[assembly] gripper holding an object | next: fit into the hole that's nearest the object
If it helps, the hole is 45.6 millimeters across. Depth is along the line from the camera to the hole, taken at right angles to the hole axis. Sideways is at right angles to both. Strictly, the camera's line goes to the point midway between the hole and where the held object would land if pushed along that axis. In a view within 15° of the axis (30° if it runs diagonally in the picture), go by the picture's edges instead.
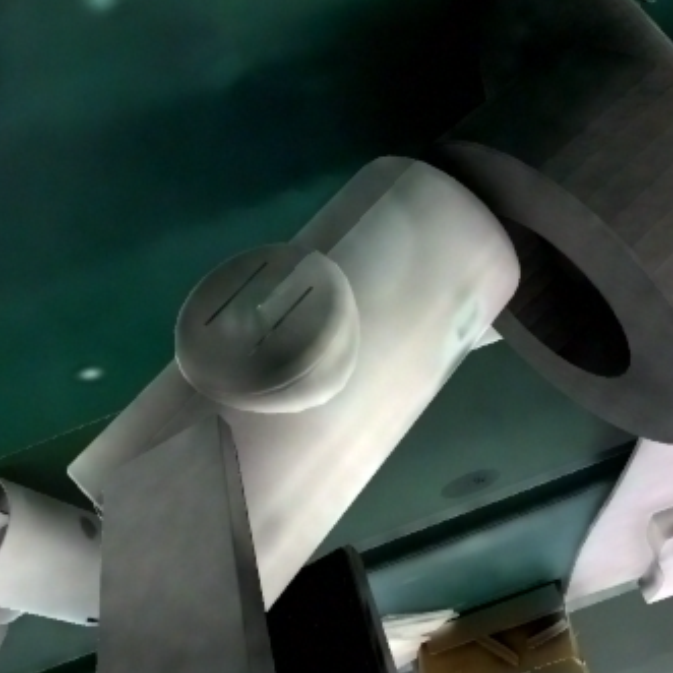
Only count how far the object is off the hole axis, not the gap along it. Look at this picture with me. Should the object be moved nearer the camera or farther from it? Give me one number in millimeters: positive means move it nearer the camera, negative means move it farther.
+5.5 mm

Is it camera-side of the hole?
No.

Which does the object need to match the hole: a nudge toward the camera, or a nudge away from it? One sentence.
It needs a nudge toward the camera.

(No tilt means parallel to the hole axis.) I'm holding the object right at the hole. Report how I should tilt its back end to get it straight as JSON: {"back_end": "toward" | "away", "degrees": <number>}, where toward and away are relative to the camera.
{"back_end": "away", "degrees": 6.5}

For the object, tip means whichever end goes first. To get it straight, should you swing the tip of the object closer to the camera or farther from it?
closer

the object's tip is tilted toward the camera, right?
no

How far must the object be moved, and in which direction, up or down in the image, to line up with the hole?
27.0 mm down

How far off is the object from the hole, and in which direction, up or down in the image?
27.0 mm up

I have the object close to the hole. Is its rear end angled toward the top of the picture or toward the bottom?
Bottom

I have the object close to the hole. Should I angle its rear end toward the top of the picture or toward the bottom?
Top
